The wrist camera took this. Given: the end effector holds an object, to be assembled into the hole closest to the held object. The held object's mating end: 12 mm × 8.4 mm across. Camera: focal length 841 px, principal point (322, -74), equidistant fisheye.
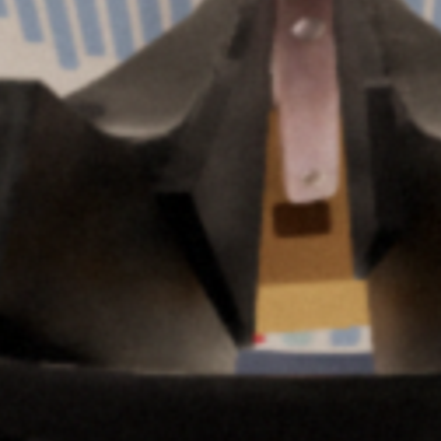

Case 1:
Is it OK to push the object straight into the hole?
No. Tilt the object's back end 3.9° to the far side, pivoting on its leading end. Twist it 8.5° clockwise, as seen from its back end. Shift the object 2 mm left. Then push it straight in.
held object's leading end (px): (309, 191)
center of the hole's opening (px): (302, 219)
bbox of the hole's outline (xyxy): [271, 199, 334, 238]
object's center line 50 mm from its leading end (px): (304, 40)
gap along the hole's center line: 10 mm
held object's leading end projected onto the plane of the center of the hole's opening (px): (310, 218)
